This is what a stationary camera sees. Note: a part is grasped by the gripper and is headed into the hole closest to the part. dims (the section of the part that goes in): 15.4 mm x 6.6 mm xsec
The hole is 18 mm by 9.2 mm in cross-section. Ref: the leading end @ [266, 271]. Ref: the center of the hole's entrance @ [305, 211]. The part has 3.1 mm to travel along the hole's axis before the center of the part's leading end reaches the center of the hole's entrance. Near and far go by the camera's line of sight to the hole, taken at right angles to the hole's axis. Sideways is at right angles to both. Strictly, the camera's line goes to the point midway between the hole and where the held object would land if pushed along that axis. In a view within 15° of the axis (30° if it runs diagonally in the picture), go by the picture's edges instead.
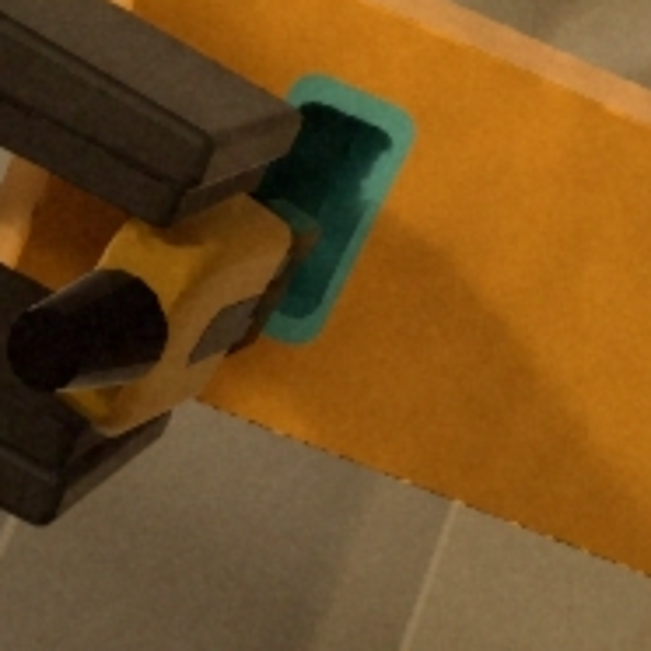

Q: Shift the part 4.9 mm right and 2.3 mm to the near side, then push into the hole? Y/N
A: No. Tilt the part's back end 21° right and 23° to the far side, pivoting on its leading end. Twist it 6° counterclockwise, as seen from its back end. Then make that move, and guide it straight in.

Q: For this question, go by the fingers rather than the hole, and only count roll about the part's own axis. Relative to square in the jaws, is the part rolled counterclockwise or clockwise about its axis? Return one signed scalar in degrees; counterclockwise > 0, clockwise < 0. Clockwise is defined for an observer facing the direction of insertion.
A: -7
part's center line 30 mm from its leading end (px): [108, 327]
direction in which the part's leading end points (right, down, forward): [0.38, 0.00, 0.93]
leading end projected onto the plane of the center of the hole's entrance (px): [262, 259]
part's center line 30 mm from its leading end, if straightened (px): [326, 430]
